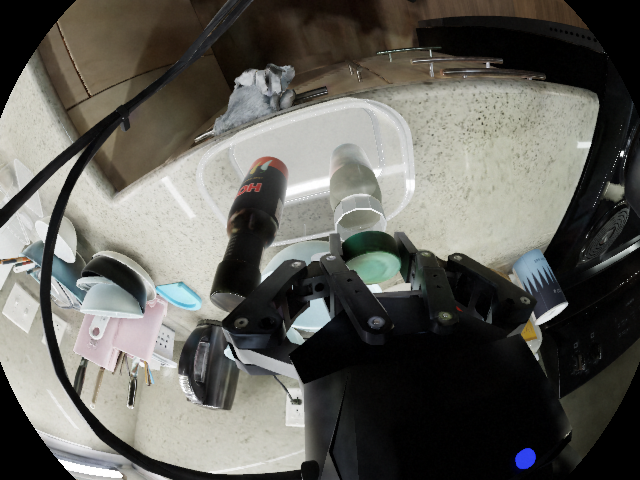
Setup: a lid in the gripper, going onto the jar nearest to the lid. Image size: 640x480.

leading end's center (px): [367, 250]
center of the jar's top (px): [360, 227]
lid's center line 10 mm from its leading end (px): [369, 261]
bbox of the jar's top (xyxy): [335, 207, 386, 245]
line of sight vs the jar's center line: 45°
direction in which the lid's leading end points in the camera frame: [0.00, -0.75, 0.66]
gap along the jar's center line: 9 mm
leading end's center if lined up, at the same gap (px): [362, 237]
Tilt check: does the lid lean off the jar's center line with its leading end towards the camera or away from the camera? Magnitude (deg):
towards, 1°
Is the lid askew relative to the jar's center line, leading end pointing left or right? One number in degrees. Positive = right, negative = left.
0
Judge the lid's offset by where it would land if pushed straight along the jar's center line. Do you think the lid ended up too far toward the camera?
No
